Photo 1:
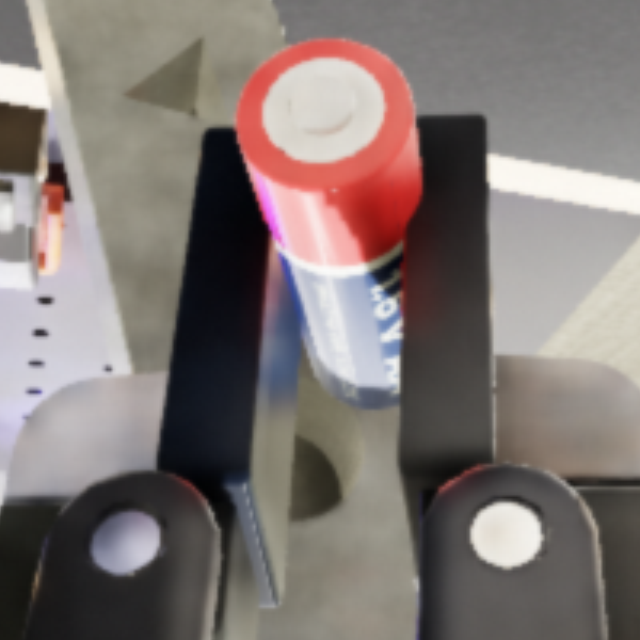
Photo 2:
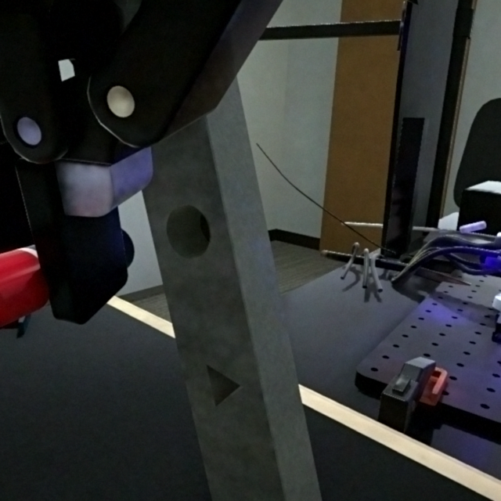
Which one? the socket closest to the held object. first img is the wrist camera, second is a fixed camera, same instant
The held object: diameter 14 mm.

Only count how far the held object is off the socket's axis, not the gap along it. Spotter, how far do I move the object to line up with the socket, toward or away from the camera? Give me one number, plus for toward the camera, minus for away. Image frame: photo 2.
+6.3 mm
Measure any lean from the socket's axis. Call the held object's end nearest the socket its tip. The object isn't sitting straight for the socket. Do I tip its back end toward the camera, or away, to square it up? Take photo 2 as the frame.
Away
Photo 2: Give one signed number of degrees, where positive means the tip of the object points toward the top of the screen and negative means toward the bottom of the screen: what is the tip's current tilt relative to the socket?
3
